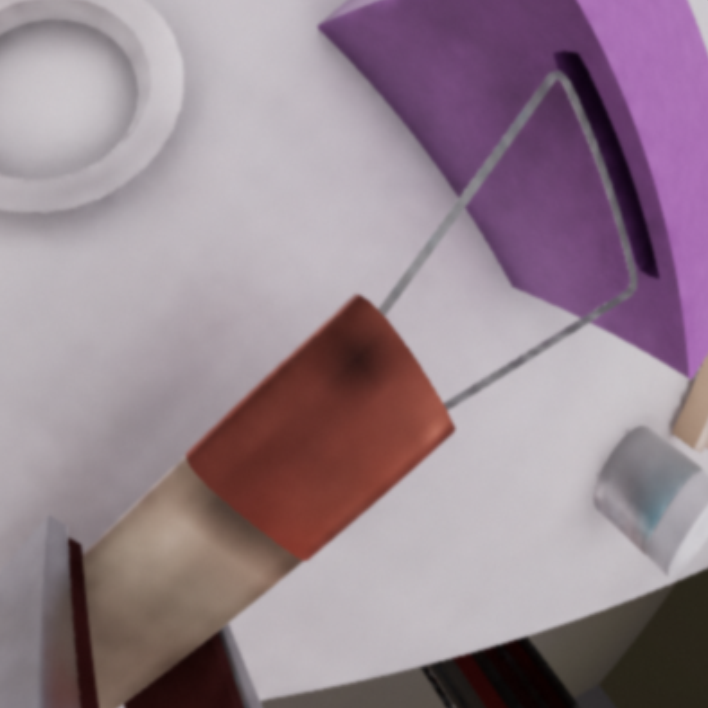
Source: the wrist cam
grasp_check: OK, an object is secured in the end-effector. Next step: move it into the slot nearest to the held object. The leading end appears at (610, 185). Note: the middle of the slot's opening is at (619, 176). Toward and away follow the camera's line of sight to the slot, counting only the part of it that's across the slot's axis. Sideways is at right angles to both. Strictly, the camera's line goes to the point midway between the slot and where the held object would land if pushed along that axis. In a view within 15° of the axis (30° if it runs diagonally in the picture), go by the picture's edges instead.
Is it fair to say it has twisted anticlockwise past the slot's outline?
Yes
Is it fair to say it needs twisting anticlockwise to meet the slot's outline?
No
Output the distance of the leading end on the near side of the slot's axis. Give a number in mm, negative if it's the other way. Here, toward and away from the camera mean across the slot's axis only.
-0.3
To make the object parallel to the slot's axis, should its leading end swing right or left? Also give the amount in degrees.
6 degrees left
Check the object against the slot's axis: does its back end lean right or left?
left
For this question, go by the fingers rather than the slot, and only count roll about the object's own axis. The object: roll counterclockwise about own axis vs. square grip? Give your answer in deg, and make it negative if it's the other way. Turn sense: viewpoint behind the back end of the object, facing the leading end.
1
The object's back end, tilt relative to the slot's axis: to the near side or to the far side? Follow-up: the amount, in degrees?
3 degrees to the near side
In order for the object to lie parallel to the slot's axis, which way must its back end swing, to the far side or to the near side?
far side
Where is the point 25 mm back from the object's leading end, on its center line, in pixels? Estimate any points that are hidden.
(523, 267)
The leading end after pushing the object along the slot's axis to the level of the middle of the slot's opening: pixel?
(617, 176)
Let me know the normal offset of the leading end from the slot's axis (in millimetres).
0.3
